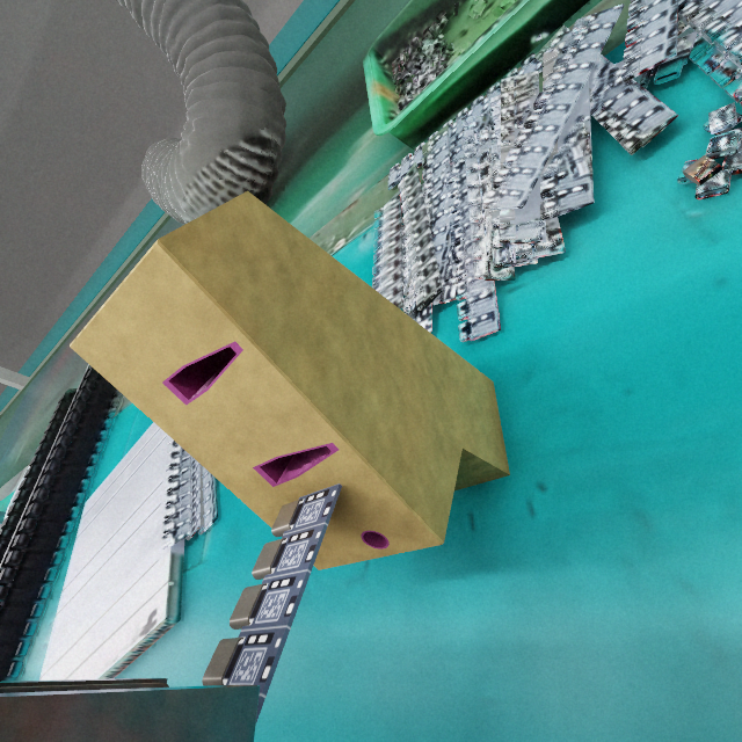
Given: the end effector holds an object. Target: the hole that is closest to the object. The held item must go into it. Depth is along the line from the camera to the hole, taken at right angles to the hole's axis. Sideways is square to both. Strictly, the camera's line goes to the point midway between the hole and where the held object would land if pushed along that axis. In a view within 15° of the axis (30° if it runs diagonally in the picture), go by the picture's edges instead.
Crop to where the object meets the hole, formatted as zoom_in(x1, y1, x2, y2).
zoom_in(150, 370, 470, 690)
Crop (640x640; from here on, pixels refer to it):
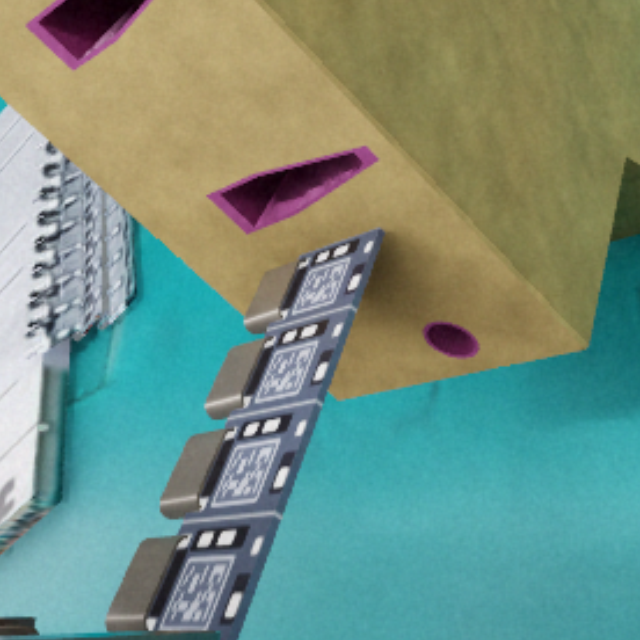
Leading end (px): (329, 247)
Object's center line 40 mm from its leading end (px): (184, 605)
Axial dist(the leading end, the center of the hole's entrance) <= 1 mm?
Yes
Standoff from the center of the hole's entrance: 0.6 mm
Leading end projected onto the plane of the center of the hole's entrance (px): (330, 244)
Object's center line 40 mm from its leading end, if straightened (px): (158, 590)
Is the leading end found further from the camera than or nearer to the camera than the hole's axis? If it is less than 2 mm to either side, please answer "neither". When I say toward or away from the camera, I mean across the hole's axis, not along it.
Further
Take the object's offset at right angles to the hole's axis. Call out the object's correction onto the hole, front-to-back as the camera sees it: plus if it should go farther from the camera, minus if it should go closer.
-7.1 mm
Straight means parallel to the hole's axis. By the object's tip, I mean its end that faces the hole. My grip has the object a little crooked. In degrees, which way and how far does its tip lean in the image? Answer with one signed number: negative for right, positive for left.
4°
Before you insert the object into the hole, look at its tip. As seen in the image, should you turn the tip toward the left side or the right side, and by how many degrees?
The right side, 4 degrees
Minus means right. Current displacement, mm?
-7.3 mm
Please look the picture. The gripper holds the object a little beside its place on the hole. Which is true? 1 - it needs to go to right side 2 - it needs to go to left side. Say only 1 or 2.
2
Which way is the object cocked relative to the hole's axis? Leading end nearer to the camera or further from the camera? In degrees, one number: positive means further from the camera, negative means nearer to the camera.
-1
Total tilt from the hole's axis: 4°
